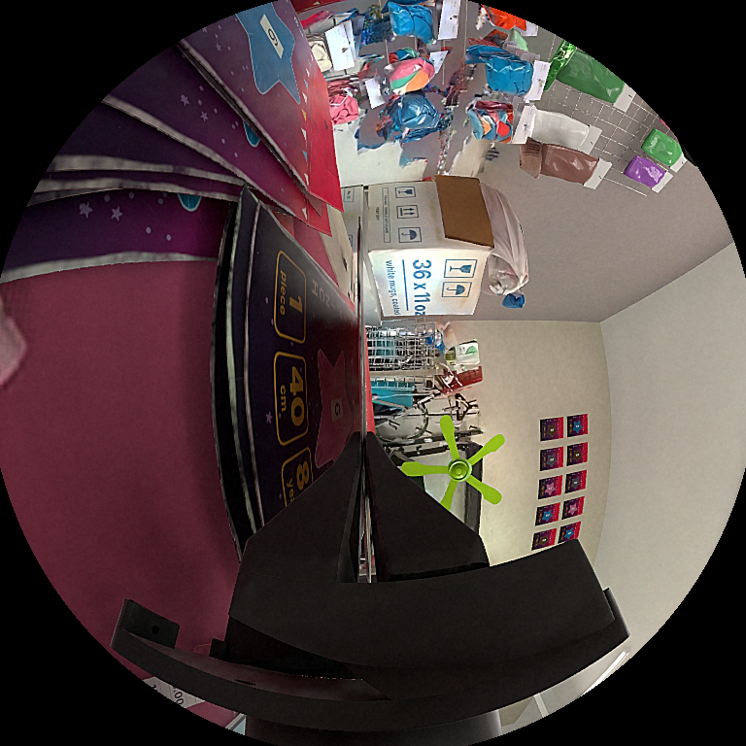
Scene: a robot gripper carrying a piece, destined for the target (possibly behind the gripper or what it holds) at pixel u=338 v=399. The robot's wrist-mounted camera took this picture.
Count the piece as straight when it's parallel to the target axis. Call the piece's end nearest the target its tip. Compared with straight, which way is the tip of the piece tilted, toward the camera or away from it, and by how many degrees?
Toward the camera, 8°

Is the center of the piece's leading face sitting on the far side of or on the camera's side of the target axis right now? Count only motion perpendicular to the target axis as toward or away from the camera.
Far side

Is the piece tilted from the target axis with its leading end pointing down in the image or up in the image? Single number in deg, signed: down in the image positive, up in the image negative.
0

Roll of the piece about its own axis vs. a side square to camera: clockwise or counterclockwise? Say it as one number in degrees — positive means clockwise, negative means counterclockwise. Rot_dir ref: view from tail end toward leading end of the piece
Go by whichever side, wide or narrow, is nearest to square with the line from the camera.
-3

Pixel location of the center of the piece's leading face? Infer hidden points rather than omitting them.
(362, 398)

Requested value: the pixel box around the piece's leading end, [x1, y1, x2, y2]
[356, 216, 366, 586]

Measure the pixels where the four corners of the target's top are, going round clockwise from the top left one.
(267, 201), (360, 319), (365, 462), (290, 606)

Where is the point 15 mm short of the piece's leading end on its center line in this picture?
(381, 397)

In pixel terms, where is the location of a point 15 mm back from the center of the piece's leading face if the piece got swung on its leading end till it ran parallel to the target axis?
(381, 397)

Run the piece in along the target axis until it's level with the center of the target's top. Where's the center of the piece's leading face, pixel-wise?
(341, 398)
